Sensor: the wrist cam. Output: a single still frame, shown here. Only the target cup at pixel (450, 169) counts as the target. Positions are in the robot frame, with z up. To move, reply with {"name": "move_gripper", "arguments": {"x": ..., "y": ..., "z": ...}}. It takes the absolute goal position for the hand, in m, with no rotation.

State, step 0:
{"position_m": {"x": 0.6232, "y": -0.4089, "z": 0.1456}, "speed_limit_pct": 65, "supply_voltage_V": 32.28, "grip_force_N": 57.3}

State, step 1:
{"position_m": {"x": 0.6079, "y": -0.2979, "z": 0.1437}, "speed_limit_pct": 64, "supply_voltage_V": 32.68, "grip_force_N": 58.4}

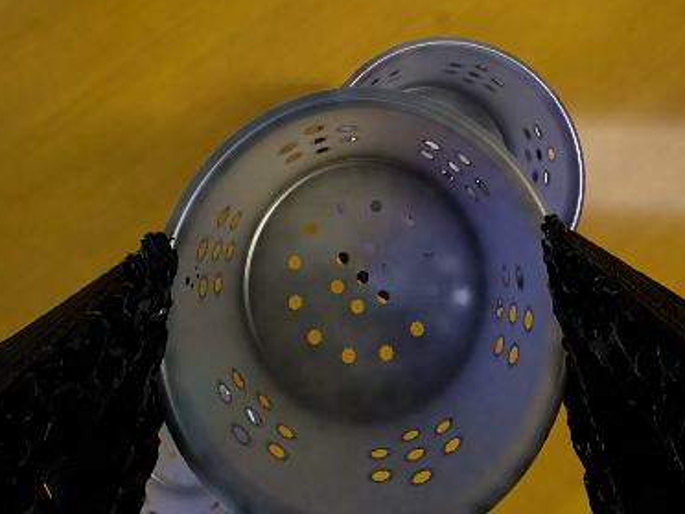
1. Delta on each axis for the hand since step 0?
{"x": -0.0153, "y": 0.1110, "z": -0.0019}
